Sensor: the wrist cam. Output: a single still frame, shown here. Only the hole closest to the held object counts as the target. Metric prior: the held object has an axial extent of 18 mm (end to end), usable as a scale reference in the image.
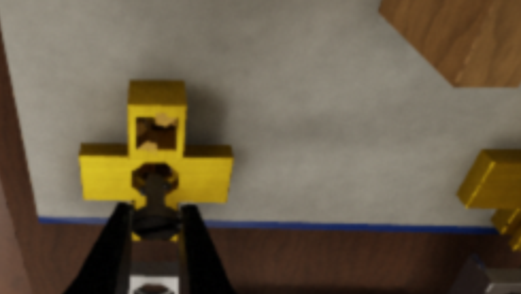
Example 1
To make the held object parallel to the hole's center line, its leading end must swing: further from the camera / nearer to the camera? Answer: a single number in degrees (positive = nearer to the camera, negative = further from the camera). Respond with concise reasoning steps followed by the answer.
If it were straight, the held object would be seen about 44° from end-on
It's seen about 56° from end-on
Its back end leans 56 - 44 = 12° further from the camera, so its leading end points nearer to the camera
Answer: -12
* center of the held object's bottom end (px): (154, 176)
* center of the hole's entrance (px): (154, 180)
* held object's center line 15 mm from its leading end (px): (155, 219)
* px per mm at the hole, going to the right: 3.1
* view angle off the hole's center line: 44 deg
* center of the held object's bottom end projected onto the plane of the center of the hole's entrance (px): (154, 175)
